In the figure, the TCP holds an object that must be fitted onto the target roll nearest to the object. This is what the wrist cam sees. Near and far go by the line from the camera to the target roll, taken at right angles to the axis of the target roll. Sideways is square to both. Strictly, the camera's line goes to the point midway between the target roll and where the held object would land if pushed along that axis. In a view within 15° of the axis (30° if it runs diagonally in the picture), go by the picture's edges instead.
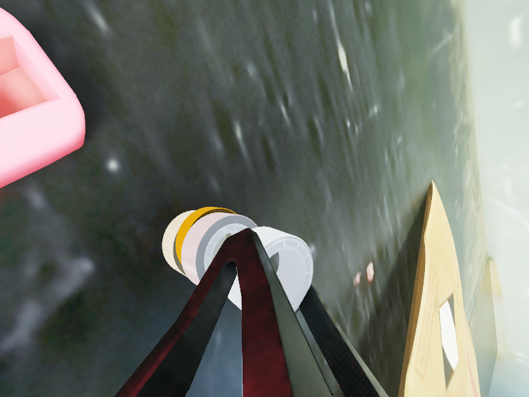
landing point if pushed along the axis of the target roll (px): [227, 255]
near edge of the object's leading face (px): [225, 254]
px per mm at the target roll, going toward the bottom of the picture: 1.9
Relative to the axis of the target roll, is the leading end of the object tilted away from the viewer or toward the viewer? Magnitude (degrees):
1° away
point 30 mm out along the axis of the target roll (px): [270, 268]
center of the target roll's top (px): [233, 255]
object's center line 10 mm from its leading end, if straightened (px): [272, 271]
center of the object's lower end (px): [257, 266]
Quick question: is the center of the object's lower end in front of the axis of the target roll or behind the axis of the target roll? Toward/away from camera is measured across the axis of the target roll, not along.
in front
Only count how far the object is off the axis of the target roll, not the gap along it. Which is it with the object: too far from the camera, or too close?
Too close to the camera, 3.3 mm.
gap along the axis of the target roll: 25.1 mm
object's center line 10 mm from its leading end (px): [271, 274]
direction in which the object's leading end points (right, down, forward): [-0.60, -0.12, 0.79]
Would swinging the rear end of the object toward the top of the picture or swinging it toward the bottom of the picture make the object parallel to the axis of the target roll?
up
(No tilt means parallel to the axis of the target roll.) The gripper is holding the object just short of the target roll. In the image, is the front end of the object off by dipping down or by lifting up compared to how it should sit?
up
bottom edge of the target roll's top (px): [218, 297]
